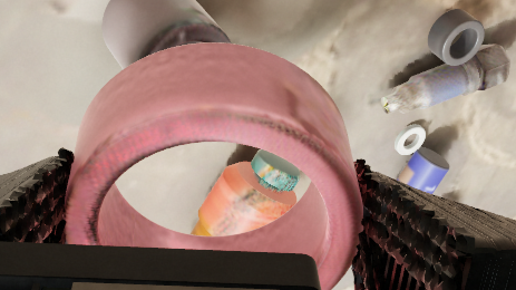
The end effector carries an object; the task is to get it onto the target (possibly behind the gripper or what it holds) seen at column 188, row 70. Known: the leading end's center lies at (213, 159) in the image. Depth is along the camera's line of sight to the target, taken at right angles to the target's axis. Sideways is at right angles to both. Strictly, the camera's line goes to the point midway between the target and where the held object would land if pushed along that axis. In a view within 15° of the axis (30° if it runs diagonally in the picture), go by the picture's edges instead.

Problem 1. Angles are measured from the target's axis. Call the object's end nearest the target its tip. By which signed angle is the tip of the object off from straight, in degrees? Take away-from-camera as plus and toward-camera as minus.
+14.0°
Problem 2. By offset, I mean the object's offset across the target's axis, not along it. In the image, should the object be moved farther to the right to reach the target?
Yes
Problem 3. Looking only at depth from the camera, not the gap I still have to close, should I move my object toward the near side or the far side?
Toward the near side.
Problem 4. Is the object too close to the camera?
No.
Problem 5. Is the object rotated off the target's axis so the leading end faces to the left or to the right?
right
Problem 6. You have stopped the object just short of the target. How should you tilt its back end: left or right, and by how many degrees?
Right, 20.7°
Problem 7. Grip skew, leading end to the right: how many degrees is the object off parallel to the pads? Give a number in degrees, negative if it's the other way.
-0.1
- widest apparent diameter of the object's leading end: 271 px
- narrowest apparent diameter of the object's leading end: 214 px
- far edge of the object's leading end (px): (268, 246)
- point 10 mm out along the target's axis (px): (204, 90)
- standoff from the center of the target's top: 19 mm
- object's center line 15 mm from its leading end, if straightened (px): (239, 194)
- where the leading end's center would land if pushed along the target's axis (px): (184, 119)
